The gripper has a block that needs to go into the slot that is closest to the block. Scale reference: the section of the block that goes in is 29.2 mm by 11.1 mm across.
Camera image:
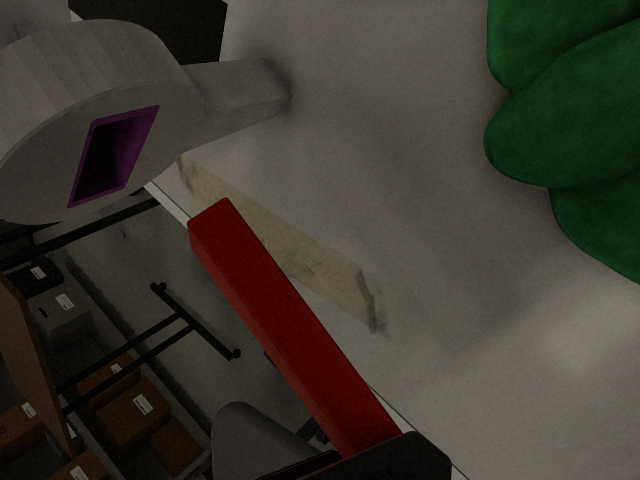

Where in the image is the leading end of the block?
(206, 224)
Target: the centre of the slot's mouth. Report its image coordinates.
(110, 160)
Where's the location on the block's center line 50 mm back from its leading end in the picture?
(326, 387)
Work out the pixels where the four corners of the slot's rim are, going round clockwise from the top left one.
(94, 126), (153, 112), (122, 185), (72, 202)
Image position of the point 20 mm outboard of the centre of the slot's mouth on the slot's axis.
(156, 225)
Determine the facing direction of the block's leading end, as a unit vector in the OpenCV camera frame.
[-0.60, -0.80, 0.04]
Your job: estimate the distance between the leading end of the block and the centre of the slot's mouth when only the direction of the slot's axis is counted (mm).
26.6 mm
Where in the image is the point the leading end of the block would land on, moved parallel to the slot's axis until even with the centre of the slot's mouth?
(146, 139)
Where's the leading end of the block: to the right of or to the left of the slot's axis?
Right
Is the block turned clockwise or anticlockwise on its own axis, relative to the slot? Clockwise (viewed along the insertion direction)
Anticlockwise
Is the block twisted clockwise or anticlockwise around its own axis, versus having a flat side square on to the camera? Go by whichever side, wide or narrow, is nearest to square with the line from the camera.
Clockwise
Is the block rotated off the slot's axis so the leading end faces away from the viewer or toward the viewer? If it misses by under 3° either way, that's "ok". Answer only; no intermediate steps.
ok
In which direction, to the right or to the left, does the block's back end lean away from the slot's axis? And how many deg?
Right, 1°
